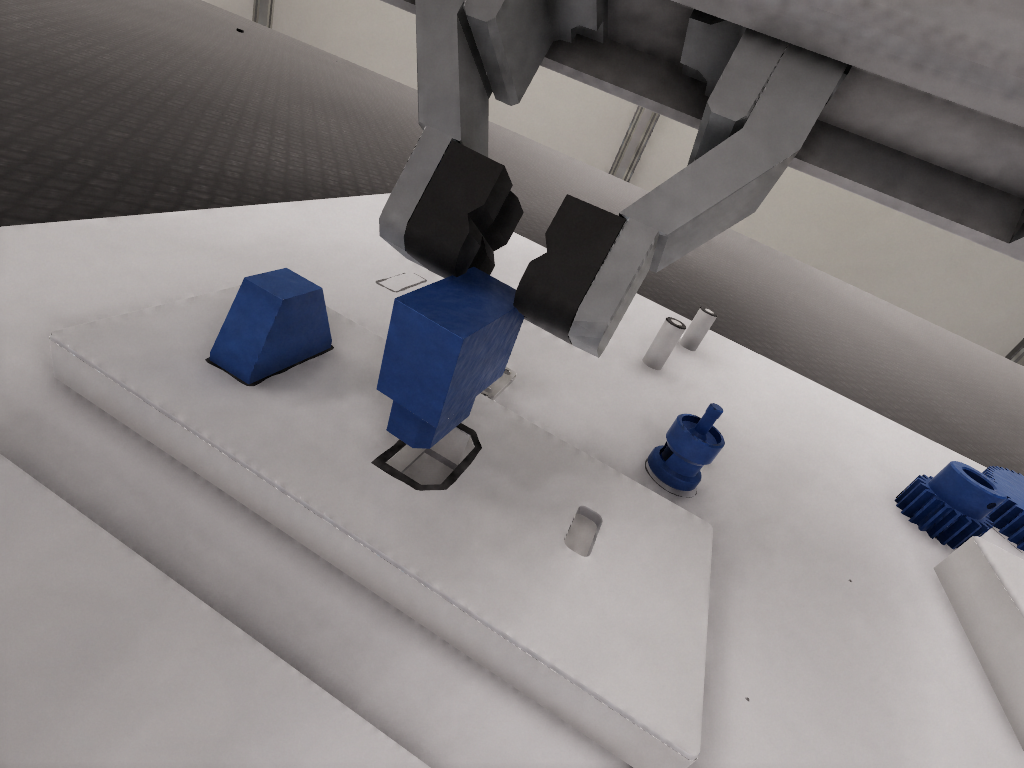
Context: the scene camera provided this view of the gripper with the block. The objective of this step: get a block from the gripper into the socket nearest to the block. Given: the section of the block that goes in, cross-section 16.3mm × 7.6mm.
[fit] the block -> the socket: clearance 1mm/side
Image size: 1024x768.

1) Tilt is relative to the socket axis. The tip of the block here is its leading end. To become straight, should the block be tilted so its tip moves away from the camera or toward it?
It should be tilted so its tip moves toward the camera.

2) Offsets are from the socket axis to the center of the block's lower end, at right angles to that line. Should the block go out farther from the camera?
No

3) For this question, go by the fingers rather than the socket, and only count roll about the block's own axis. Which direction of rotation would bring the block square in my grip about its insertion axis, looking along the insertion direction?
Counterclockwise

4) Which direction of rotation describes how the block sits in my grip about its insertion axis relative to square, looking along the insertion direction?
Clockwise

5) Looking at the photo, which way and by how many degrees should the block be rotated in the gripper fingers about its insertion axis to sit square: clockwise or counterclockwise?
counterclockwise, 3°

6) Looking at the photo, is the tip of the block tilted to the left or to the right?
To the right.

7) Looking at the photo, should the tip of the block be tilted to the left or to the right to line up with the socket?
To the left.

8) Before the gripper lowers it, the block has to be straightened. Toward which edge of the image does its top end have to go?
Right

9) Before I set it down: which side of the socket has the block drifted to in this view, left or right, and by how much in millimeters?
Left, 2.4 millimeters

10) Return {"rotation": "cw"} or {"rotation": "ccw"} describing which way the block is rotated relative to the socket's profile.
{"rotation": "cw"}
